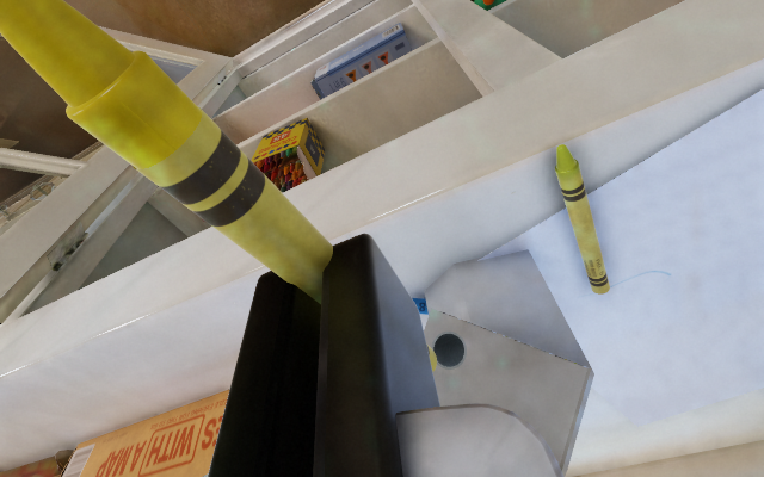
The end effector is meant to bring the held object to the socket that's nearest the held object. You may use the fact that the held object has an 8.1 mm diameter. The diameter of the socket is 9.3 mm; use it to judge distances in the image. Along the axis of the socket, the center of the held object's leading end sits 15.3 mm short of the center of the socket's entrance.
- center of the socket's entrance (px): (448, 350)
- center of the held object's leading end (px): (422, 362)
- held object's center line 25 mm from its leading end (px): (383, 327)
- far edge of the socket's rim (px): (433, 347)
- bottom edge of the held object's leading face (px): (418, 378)
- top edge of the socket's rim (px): (450, 333)
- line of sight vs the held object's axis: 23°
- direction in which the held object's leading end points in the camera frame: [0.40, 0.53, 0.75]
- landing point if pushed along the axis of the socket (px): (443, 365)
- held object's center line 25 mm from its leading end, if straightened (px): (370, 355)
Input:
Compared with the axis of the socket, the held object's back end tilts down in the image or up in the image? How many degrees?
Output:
13° up
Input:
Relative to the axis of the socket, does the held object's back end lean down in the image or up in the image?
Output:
up
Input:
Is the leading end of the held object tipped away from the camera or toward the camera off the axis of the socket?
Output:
away
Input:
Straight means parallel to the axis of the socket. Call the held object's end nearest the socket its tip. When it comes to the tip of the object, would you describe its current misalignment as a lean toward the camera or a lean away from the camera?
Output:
Away
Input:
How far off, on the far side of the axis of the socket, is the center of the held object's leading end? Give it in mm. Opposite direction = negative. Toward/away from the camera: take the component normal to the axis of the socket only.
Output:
0.9
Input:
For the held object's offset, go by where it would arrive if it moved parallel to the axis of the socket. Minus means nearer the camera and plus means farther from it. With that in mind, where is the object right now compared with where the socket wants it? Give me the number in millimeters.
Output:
+0.9 mm
